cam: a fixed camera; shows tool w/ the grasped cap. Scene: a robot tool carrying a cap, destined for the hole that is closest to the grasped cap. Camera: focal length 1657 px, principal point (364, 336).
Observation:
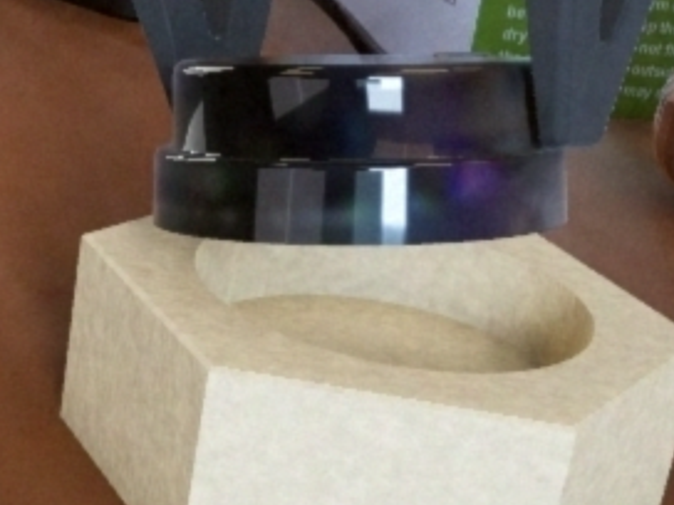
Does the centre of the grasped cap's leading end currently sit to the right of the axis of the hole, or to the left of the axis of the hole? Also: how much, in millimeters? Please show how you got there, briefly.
Leading end at (360, 217), hole at (396, 286)
Gap along the axis ≈ 12.6 mm
Pushed straight in, it lands at (346, 294)
Its miss has a component of 47.6 px to the left
Scale that way ≈ 6.41 px/mm
Offset = 47.6 / 6.41 = 7.4 mm
Answer: 7.4 mm left

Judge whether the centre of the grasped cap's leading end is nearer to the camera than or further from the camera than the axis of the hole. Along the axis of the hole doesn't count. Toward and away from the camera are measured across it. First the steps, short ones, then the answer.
Leading end at (360, 217), hole at (396, 286)
Gap along the axis ≈ 12.6 mm
Pushed straight in, it lands at (346, 294)
Its miss has a component of 17.2 px nearer to the camera
Scale that way ≈ 2.22 px/mm
Offset = 17.2 / 2.22 = 7.7 mm
Answer: Nearer

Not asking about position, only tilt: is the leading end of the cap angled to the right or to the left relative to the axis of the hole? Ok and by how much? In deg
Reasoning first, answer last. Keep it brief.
Leading end at (360, 217)
20 mm back along its center line: (359, 84)
If it were straight, that would be at (383, 89)
The difference has a component of 25.4 px to the left
At about 6.78 px/mm, that's 25.4 / 6.78 = 3.7 mm
Its upper end leans asin(3.7 / 20) = 11° that way, so its leading end points to the right
Answer: 11° right

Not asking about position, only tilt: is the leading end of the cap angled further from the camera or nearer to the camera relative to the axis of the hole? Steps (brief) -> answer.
If it were straight, the cap would be seen about 72° from end-on
It's seen about 83° from end-on
Its upper end leans 83 - 72 = 11° further from the camera, so its leading end points nearer to the camera
Answer: Nearer
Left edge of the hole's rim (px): (197, 249)
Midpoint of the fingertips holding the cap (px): (378, 138)
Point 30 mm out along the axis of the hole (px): (431, 104)
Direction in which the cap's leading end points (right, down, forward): [0.00, 0.98, 0.19]
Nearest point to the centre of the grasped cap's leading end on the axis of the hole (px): (410, 211)
